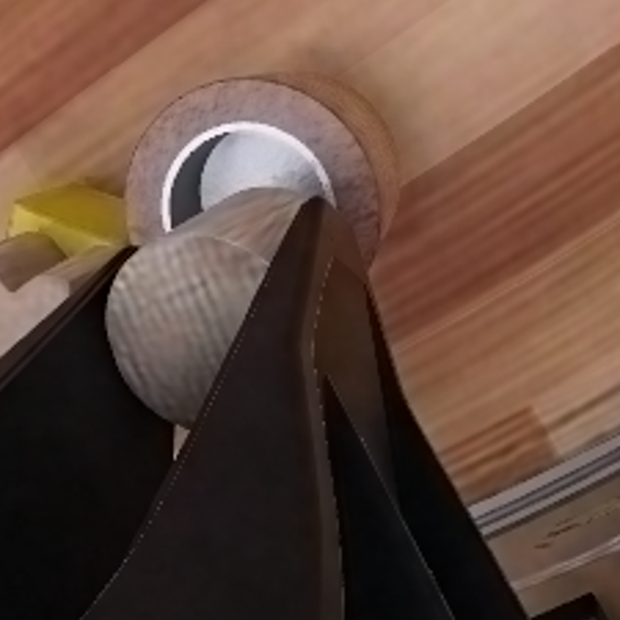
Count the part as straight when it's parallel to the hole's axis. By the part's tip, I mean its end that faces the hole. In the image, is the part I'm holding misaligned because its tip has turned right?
Yes
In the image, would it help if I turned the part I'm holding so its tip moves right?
No
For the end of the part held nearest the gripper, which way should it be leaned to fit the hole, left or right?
right
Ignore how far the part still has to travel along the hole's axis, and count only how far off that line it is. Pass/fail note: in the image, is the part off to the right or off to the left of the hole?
Off to the right
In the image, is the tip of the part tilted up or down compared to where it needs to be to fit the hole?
up
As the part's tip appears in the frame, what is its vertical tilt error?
Tip tilted up
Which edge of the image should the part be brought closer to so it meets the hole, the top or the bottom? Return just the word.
top
